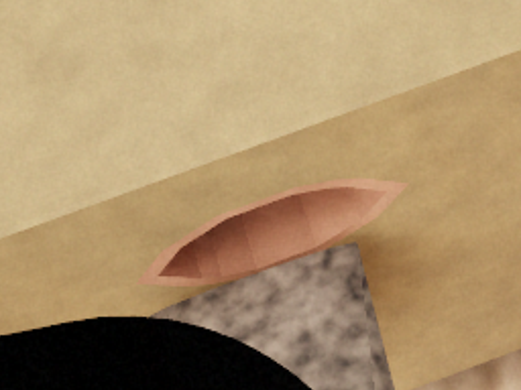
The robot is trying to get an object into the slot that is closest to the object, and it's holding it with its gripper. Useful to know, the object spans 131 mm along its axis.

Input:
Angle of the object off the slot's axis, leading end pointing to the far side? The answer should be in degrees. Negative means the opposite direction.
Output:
2
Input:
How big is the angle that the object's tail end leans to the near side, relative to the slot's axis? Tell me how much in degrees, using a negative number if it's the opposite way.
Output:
2
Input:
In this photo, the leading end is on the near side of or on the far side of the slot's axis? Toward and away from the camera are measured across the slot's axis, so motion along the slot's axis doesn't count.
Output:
Far side
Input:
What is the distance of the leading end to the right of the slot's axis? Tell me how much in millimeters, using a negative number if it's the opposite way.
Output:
-3.5
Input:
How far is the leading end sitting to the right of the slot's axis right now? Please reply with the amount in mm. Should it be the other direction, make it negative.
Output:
-3.5
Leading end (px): (252, 278)
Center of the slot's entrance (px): (273, 233)
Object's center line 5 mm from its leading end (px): (263, 318)
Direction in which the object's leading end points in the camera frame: [-0.31, -0.78, 0.55]
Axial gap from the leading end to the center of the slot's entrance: 1.8 mm
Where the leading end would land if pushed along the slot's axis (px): (248, 264)
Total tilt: 2°
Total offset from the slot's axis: 6.2 mm
